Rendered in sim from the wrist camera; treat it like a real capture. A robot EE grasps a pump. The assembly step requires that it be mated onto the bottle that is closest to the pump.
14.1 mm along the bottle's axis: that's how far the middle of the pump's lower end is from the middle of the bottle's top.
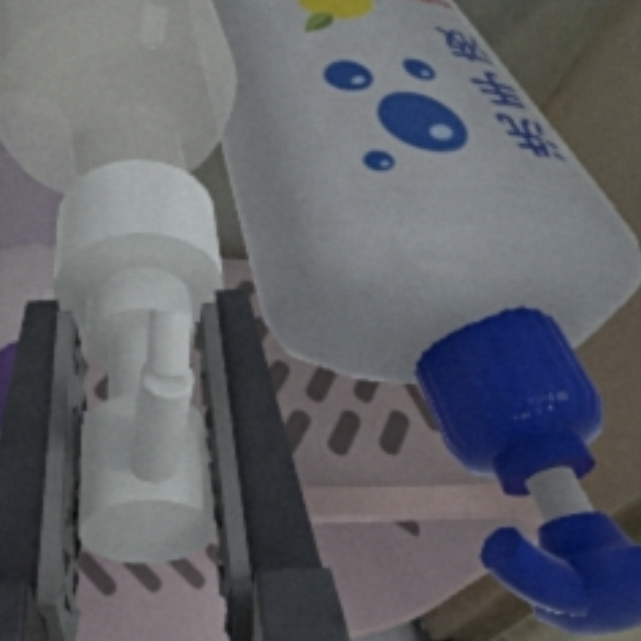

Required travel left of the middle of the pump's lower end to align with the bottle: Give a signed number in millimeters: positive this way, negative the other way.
-0.3

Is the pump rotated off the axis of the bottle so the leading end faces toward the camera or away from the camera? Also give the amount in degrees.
Away, 9 degrees

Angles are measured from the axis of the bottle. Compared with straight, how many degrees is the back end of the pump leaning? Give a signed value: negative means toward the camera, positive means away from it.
-9°
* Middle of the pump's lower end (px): (135,216)
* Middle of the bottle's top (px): (125,151)
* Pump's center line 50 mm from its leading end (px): (150,521)
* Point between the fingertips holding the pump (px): (140,338)
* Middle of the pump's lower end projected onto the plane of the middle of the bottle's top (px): (123,152)
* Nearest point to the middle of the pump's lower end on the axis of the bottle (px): (137,214)
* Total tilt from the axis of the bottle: 10 degrees
